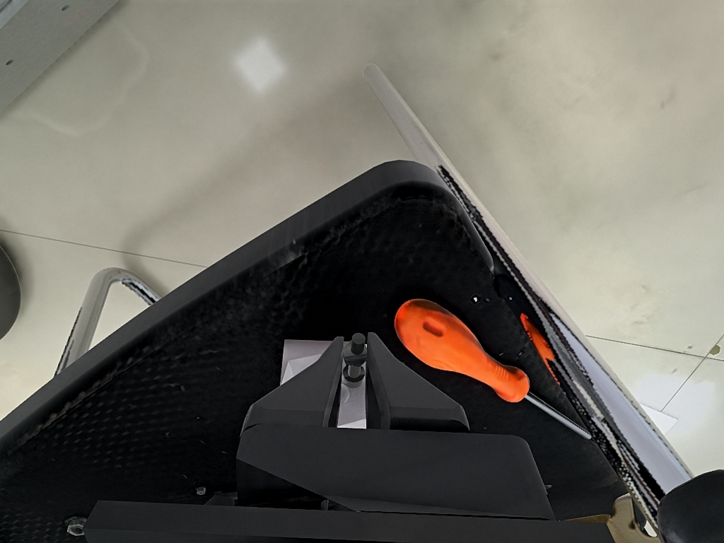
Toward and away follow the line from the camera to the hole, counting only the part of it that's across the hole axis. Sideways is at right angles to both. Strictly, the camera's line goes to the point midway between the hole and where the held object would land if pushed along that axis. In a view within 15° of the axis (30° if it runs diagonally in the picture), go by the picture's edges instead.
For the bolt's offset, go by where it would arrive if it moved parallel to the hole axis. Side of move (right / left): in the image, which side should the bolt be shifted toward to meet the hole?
Left
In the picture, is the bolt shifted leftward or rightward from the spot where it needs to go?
It's shifted rightward.
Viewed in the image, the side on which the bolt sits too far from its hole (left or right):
Right
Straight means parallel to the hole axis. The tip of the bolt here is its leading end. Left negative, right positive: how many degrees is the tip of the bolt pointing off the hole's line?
10.7°
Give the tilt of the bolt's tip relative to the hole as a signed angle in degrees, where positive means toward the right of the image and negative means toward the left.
+10.7°
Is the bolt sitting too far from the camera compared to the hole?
Yes
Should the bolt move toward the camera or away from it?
toward
